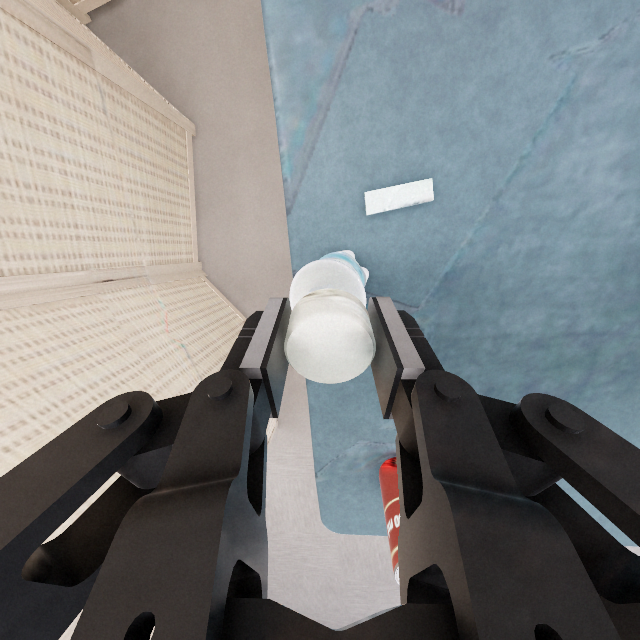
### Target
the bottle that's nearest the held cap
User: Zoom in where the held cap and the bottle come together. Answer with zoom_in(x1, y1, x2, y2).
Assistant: zoom_in(250, 240, 390, 380)
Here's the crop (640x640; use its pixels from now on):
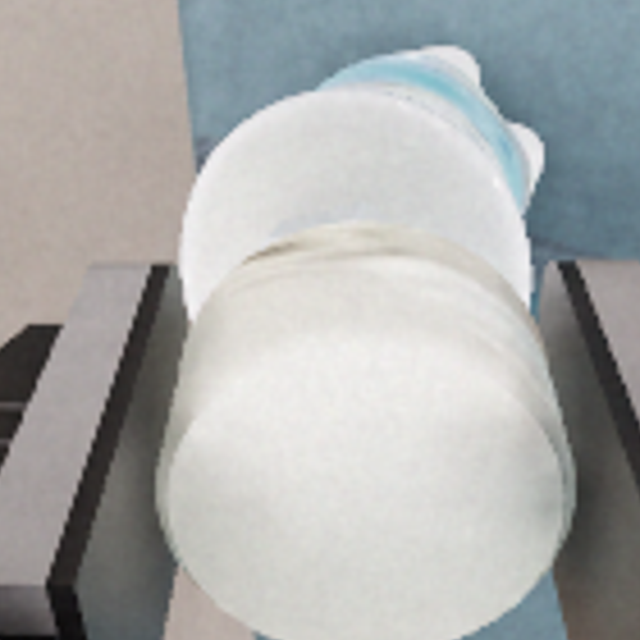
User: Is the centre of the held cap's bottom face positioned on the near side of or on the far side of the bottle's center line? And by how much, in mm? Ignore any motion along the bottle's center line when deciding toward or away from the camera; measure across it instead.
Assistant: near side, 3.5 mm
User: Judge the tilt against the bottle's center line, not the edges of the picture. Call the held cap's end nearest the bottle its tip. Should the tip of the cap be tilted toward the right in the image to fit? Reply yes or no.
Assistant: yes
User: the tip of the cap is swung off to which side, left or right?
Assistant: left
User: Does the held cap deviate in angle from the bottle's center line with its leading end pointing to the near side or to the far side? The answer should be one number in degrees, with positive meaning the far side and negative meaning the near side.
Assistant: -11.9
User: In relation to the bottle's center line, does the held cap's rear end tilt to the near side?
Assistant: no
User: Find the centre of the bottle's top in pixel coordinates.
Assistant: (335, 335)
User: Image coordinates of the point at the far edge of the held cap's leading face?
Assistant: (319, 527)
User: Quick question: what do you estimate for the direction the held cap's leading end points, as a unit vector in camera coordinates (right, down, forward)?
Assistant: [0.03, -0.51, 0.86]
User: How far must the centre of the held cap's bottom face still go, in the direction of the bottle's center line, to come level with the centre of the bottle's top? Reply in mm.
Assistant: 25.7 mm
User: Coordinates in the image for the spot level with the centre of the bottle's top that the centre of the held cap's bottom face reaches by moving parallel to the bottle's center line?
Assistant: (377, 315)
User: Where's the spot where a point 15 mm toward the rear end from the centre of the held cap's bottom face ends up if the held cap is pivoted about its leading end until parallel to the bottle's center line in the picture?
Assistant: (349, 457)
